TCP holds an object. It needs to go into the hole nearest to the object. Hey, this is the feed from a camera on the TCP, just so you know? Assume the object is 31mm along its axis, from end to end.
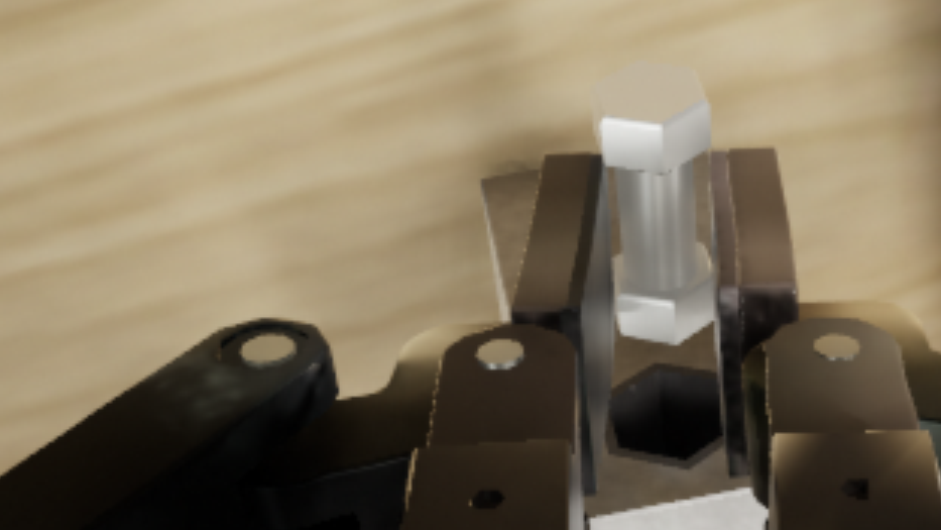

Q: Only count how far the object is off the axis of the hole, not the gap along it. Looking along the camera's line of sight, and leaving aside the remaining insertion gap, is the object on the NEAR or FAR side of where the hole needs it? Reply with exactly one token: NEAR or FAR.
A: FAR
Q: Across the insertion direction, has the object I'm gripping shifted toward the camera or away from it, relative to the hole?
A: It has shifted away from the camera.
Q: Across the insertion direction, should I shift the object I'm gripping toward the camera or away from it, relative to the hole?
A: I should shift it toward the camera.
